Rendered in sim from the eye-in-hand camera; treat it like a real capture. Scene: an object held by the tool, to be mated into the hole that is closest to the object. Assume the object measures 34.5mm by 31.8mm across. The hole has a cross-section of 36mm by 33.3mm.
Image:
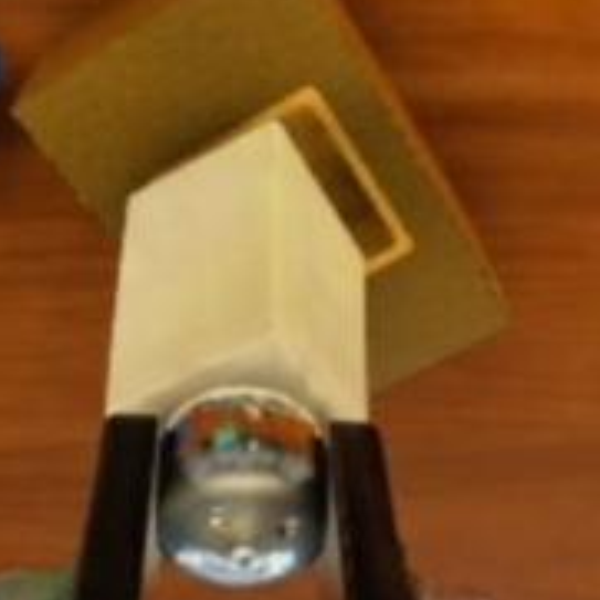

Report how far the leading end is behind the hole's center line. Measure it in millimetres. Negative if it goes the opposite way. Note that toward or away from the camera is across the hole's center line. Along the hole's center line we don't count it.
-4
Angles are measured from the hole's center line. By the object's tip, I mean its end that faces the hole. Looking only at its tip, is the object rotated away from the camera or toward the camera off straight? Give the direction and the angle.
Toward the camera, 4°
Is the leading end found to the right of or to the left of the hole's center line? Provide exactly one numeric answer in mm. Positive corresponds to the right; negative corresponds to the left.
-7
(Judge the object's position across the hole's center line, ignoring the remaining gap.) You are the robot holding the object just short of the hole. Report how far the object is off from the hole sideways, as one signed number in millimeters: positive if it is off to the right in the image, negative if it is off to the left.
-7 mm
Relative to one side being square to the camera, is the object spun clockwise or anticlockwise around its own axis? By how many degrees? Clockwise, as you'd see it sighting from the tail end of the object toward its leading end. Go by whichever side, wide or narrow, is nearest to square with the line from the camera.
32 deg anticlockwise
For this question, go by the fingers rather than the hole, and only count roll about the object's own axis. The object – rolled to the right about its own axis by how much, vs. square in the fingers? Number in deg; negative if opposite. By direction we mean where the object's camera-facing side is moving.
-34
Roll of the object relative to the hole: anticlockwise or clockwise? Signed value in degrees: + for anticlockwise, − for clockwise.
-2
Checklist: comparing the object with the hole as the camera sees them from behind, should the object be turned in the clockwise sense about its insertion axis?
No
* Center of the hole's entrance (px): [283, 215]
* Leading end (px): [248, 226]
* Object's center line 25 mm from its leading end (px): [246, 304]
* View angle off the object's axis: 31 deg
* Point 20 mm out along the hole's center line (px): [285, 265]
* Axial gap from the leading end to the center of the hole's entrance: 12 mm
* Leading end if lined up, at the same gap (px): [284, 243]
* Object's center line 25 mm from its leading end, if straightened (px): [246, 296]
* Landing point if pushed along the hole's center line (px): [248, 199]
